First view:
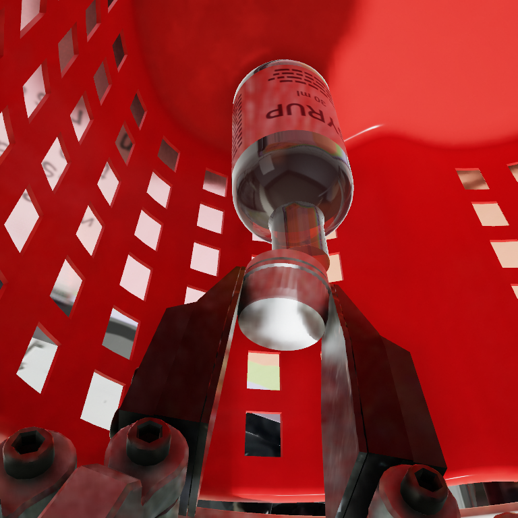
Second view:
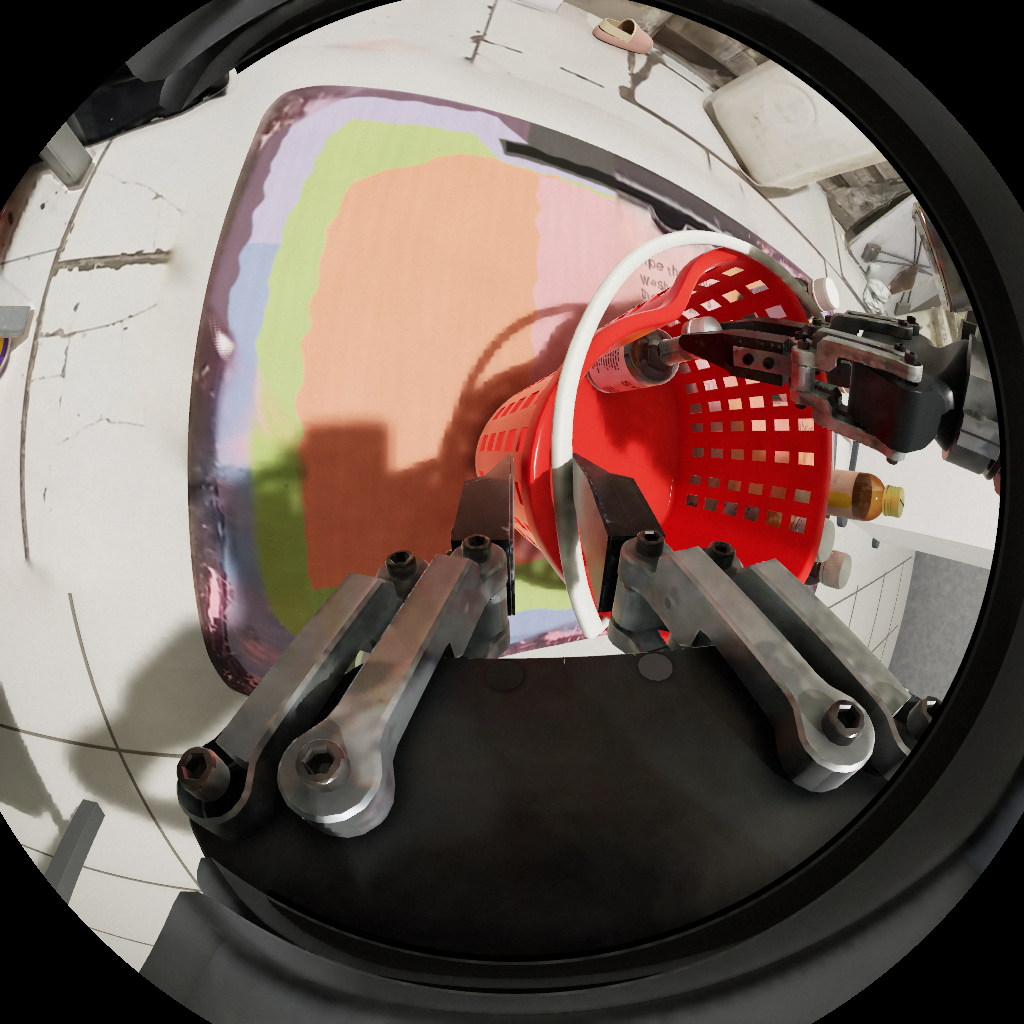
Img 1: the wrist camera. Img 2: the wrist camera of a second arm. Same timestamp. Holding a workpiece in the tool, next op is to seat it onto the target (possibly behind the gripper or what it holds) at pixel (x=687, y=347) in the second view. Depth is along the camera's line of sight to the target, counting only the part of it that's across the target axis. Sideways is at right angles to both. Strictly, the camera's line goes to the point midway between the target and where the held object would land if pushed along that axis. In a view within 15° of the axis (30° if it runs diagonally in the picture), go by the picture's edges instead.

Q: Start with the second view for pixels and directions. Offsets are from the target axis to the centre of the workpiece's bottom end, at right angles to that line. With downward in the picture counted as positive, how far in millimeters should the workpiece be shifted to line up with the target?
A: +3.0 mm
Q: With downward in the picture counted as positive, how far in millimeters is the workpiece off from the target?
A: -3.0 mm
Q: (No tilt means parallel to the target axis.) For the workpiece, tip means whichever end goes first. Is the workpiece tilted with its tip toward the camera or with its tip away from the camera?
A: It's tilted 8° with its tip toward the camera.
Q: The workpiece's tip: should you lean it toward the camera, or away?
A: away
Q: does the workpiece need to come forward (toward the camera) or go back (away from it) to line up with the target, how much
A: forward, 3.4 mm
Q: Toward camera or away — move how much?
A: 3.4 mm toward the camera.
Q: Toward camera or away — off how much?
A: 3.4 mm away from the camera.
